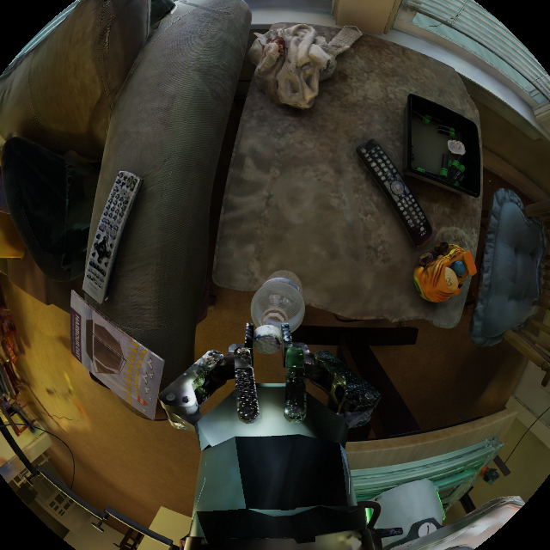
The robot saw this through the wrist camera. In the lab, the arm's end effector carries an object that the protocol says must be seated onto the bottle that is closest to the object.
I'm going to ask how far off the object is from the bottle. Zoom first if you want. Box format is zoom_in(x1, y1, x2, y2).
zoom_in(210, 280, 310, 380)
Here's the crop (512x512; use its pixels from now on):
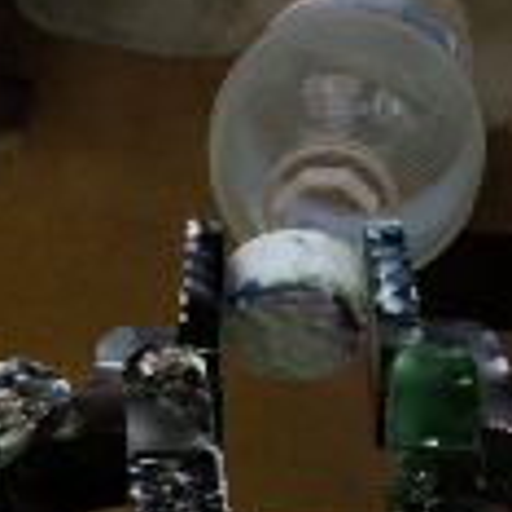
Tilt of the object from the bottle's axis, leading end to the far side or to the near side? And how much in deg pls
Near side, 17°
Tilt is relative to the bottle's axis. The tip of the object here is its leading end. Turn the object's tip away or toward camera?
away
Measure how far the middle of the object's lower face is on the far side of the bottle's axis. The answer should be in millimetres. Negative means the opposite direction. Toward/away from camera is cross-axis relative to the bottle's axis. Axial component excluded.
+3
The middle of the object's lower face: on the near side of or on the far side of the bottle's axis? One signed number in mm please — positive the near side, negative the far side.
-3
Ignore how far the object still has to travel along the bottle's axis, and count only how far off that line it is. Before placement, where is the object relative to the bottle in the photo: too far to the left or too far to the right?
It's too far to the left.
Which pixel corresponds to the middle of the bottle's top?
(324, 229)
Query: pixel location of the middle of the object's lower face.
(296, 287)
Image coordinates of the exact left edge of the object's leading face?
(220, 276)
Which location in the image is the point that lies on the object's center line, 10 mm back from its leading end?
(296, 328)
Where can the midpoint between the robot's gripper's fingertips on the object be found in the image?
(295, 270)
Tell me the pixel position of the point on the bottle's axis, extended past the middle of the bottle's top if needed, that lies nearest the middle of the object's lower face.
(311, 277)
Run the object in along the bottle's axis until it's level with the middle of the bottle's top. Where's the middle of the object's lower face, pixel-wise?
(310, 239)
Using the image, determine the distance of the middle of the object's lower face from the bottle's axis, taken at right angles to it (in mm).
3 mm
